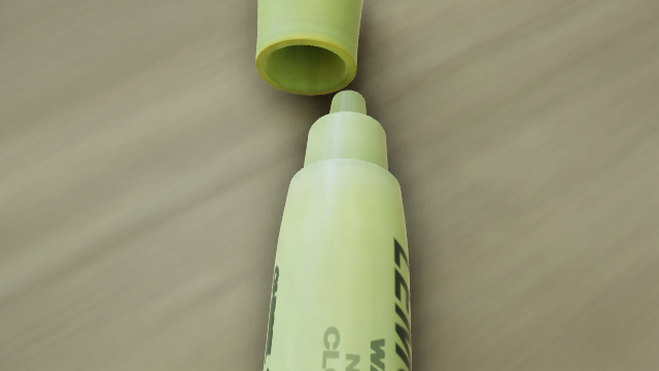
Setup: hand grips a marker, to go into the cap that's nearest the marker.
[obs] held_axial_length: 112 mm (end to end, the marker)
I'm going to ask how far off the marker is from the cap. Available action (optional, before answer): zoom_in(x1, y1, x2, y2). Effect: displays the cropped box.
zoom_in(220, 0, 480, 260)
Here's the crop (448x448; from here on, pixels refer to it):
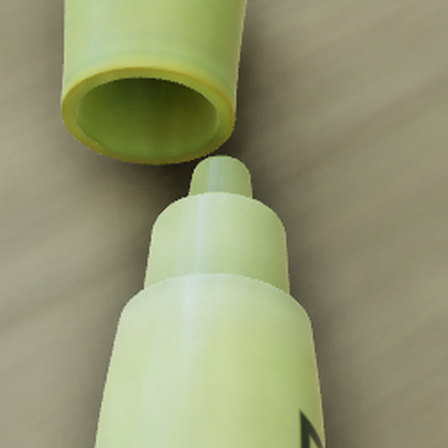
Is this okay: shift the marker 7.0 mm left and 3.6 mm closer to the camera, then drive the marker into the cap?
No. Tilt the marker's rear end 11° farther from the camera, pivoting on its leading end. Then make that move, and slide it straight in.
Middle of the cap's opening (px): (147, 119)
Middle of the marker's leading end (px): (222, 158)
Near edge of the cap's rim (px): (147, 77)
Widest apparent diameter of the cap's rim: 143 px
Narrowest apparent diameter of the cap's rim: 79 px
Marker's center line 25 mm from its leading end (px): (212, 390)
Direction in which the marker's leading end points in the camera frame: [0.05, -0.82, 0.57]
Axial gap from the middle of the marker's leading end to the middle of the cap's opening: 1.4 mm
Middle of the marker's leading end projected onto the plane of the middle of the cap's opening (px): (222, 145)
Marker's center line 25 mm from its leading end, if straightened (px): (213, 415)
